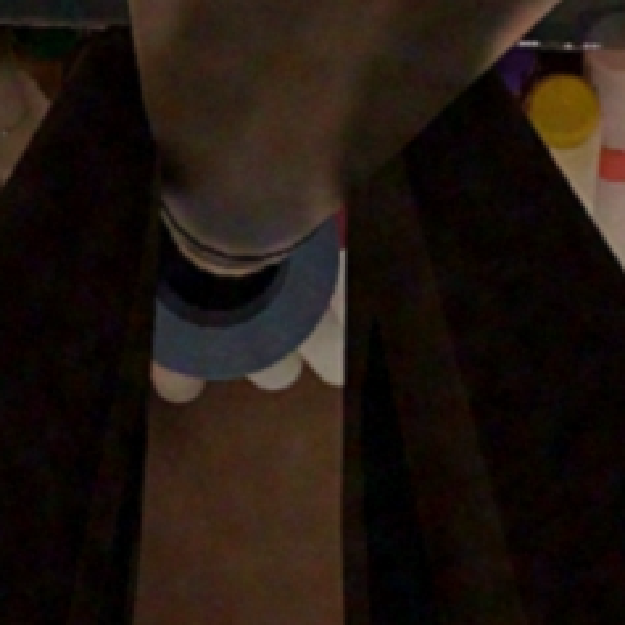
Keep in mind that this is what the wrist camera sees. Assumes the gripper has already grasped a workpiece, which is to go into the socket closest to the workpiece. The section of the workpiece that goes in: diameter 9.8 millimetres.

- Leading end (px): (232, 210)
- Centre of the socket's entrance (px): (217, 253)
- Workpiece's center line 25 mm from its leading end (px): (242, 182)
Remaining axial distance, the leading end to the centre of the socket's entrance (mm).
Hard to tell when looking along the axis: about 0 to 9 mm. A look from the side would settle it.
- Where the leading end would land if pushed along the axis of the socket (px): (232, 210)
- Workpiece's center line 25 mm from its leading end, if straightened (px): (231, 214)
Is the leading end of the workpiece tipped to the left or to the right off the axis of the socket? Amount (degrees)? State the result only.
1° left
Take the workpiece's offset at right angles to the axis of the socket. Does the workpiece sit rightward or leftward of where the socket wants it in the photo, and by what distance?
Rightward, 1.1 mm
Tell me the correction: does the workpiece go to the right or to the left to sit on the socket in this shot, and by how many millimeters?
To the left, 1.1 millimeters
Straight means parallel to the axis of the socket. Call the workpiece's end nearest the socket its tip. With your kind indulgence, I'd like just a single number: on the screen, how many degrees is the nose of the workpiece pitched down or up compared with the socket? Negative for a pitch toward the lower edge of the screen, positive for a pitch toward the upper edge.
-5°
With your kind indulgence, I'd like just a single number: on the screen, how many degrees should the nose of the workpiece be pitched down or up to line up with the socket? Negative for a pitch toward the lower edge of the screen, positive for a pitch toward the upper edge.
+5°
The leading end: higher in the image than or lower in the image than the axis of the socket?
Higher
